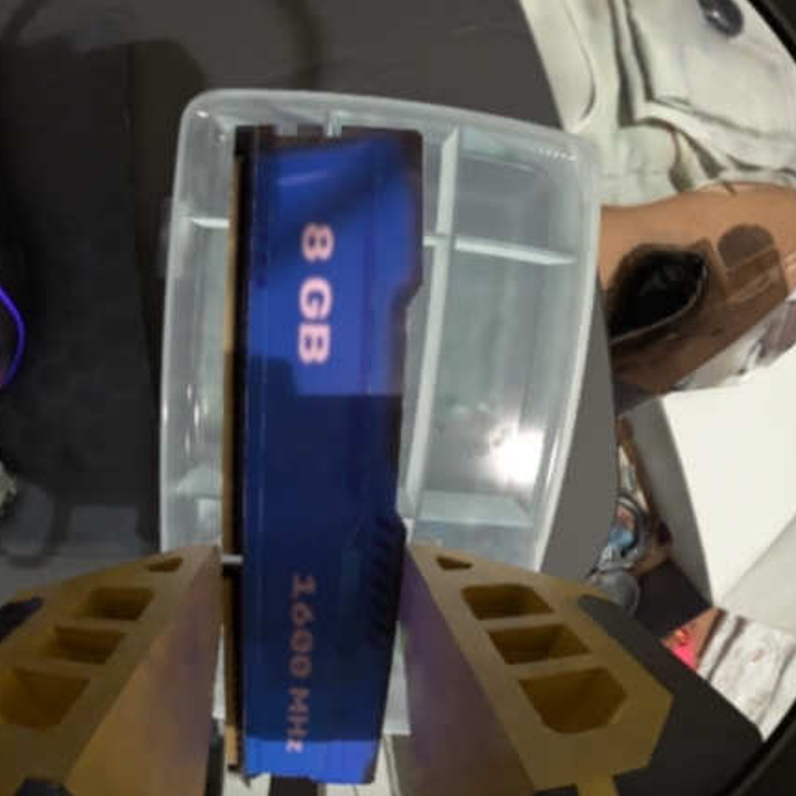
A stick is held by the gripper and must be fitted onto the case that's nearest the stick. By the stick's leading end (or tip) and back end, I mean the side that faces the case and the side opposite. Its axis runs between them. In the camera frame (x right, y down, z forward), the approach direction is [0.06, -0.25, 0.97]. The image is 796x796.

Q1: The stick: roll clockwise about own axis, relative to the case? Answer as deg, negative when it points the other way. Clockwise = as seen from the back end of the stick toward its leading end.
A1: -3

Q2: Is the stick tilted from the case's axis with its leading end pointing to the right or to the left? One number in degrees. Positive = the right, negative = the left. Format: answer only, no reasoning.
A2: -1

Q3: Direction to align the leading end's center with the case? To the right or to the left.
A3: right

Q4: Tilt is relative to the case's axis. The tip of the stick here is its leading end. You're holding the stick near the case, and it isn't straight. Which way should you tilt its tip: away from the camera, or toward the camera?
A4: toward

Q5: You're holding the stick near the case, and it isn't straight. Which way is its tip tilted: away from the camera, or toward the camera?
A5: away

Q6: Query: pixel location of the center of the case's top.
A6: [368, 470]

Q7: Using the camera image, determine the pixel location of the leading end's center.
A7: [327, 496]

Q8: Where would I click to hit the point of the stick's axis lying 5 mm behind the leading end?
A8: [327, 503]

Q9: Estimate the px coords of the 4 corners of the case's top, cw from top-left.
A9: [183, 86], [606, 139], [483, 737], [167, 712]

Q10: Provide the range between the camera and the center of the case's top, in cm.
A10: 11.0 cm

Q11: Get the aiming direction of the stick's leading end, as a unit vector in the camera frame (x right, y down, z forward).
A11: [0.06, -0.14, 0.99]

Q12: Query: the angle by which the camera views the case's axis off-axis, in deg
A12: 19

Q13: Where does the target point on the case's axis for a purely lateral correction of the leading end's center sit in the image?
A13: [373, 493]
